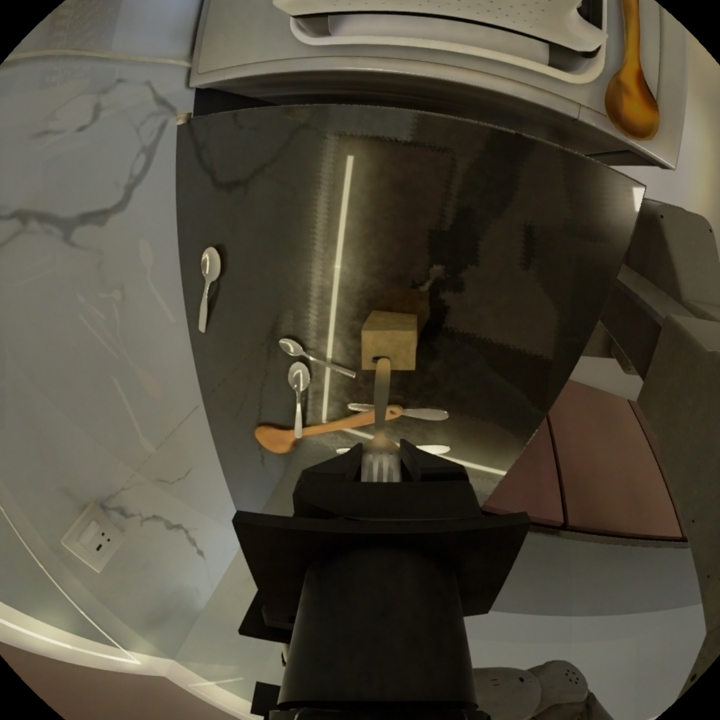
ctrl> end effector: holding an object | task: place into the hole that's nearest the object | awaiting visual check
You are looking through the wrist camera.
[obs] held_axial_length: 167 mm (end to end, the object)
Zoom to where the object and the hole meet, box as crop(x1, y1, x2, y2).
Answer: crop(320, 310, 420, 410)
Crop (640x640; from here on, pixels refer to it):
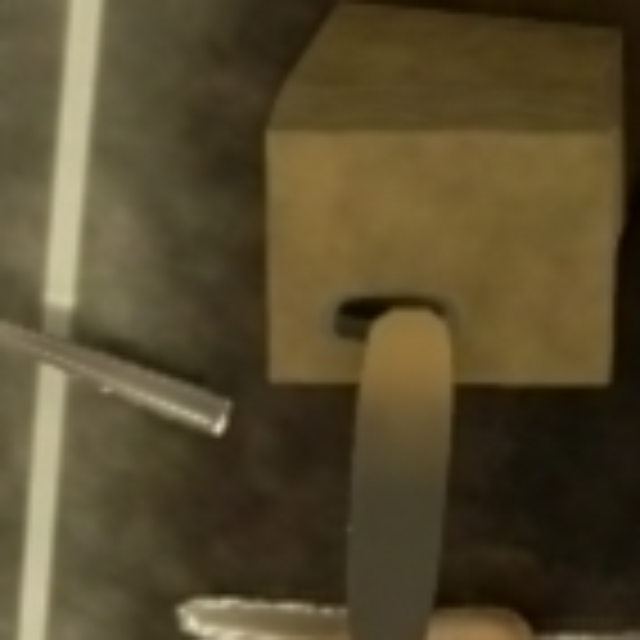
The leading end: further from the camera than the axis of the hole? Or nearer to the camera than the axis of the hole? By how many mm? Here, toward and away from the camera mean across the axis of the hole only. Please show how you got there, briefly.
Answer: Leading end at [410, 311], hole at [390, 320]
Gap along the axis ≈ 5.2 mm
Pushed straight in, it lands at [411, 301]
Its miss has a component of 19.5 px nearer to the camera
Scale that way ≈ 6.18 px/mm
Offset = 19.5 / 6.18 = 3.2 mm
Answer: Nearer, 3.2 mm
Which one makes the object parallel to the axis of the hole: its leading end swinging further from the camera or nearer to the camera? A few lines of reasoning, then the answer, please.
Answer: If it were straight, the object would be seen about 17° from end-on
It's seen about 30° from end-on
Its rear end leans 30 - 17 = 13° further from the camera, so its leading end points nearer to the camera
Answer: Further
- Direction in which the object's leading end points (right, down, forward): [0.08, -0.50, 0.86]
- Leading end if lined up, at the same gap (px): [389, 330]
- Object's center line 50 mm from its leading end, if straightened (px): [405, 427]
